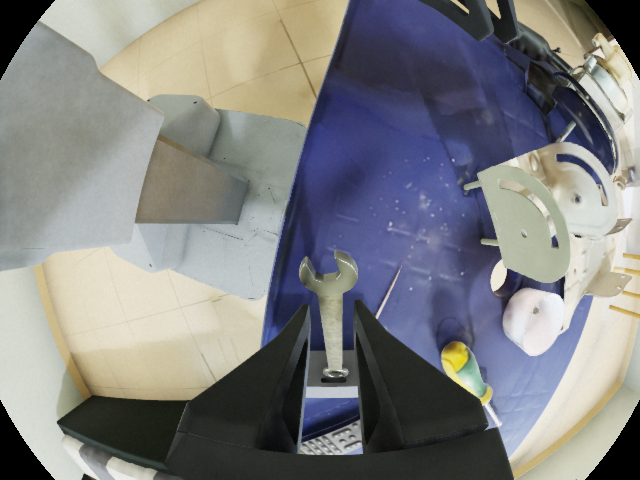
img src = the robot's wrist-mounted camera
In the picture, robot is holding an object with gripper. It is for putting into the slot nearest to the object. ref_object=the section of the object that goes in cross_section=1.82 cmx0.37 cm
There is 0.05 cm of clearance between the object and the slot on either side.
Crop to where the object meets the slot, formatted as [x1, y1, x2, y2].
[280, 300, 380, 400]
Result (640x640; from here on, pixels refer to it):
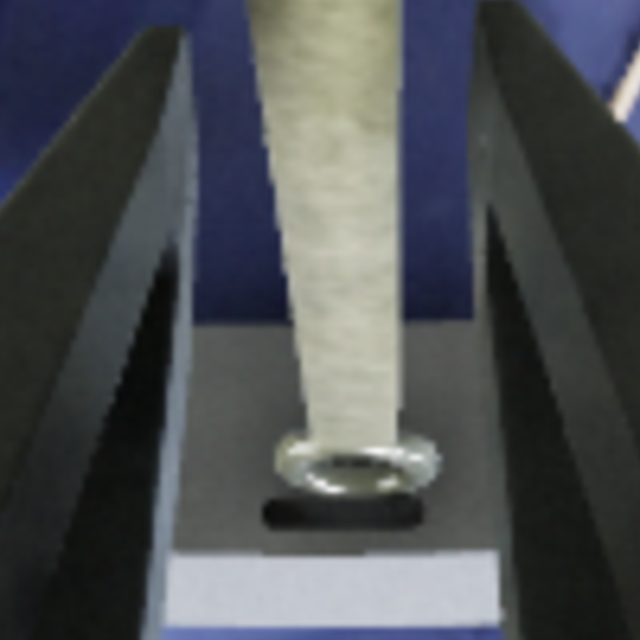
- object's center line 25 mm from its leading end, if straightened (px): x=354, y=375
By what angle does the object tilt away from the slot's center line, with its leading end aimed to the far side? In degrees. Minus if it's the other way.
+10
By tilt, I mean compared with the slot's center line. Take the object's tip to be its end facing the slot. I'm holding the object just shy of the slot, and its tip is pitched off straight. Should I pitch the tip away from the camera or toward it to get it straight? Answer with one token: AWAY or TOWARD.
TOWARD
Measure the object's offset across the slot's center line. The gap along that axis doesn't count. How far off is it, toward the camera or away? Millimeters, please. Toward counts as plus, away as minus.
-2.2 mm
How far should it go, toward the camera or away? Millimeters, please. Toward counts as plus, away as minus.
+2.2 mm
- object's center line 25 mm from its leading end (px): x=352, y=409
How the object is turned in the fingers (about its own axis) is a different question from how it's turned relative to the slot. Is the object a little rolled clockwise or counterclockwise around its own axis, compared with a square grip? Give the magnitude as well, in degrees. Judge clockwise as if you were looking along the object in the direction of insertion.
3° clockwise
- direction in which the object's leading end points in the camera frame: [0.08, 0.78, 0.62]
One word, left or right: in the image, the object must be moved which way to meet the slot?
left
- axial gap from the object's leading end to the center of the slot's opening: 2.4 mm
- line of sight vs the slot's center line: 28°
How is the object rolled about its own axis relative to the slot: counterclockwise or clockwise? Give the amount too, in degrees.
2° clockwise
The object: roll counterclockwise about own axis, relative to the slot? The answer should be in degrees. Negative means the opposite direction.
-2
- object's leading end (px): x=358, y=487
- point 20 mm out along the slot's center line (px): x=339, y=429
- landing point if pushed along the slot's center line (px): x=358, y=496
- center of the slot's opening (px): x=343, y=513
